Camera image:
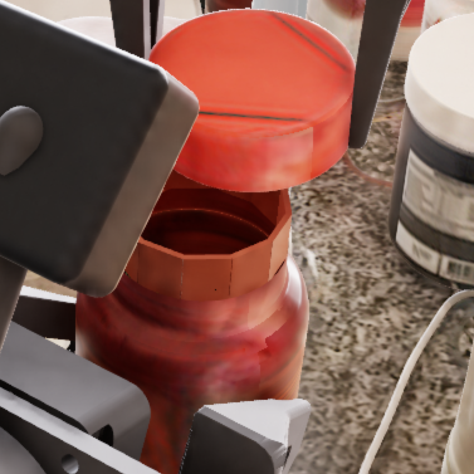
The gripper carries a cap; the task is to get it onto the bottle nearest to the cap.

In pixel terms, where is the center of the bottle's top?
[201, 198]

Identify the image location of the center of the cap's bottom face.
[249, 125]

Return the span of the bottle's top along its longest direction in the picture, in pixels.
180 px

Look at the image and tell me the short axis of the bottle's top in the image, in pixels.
116 px

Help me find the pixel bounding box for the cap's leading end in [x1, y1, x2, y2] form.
[145, 62, 352, 195]

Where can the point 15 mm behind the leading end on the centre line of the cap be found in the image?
[250, 72]

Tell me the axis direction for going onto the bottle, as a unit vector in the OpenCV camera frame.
[-0.04, 0.75, 0.66]

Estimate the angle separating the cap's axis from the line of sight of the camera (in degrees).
51 degrees

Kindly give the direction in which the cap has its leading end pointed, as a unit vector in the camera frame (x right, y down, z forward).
[0.01, 0.74, 0.67]

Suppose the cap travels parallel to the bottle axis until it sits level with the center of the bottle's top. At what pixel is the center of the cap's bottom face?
[245, 171]

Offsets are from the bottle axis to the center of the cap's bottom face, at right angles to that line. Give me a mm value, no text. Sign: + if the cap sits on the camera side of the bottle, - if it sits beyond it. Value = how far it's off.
-10.6

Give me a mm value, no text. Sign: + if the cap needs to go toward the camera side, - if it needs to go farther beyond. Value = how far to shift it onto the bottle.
10.6

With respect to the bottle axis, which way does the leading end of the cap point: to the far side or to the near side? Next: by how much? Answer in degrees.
Far side, 1 degree

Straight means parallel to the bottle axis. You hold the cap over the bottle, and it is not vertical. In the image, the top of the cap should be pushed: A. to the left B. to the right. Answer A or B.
B

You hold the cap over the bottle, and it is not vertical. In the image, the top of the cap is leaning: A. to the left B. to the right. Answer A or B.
A
